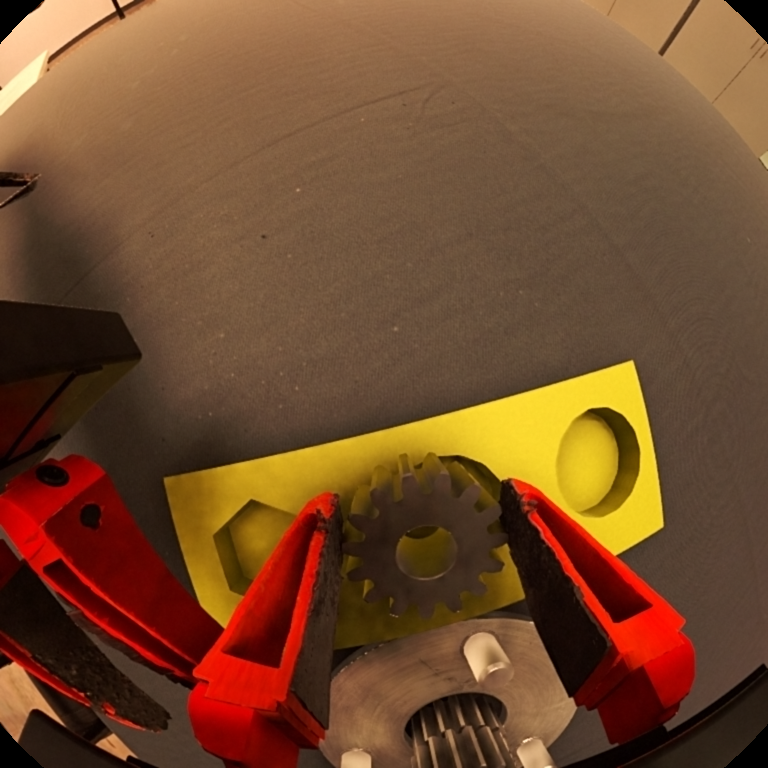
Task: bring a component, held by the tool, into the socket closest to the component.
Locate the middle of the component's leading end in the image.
[418, 517]
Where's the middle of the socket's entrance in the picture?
[449, 518]
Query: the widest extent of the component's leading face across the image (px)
134
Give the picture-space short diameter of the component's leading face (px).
122
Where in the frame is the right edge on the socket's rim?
[509, 513]
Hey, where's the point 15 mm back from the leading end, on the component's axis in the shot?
[422, 536]
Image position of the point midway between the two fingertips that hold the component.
[420, 515]
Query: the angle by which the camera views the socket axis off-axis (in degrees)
18
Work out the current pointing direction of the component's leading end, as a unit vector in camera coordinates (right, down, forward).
[0.01, 0.01, 1.00]
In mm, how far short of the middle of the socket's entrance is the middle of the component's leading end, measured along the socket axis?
6 mm
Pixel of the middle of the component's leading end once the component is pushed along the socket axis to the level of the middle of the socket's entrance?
[416, 513]
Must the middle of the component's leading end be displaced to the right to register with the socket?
Yes
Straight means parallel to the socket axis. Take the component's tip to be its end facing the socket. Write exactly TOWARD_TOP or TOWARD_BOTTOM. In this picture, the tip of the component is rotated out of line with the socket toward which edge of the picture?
TOWARD_TOP
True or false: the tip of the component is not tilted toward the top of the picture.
False
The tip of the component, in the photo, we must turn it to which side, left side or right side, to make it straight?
left
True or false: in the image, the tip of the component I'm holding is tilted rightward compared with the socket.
True
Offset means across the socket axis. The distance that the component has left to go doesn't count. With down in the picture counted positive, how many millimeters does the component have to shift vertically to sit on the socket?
2 mm
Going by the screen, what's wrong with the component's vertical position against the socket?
It's high
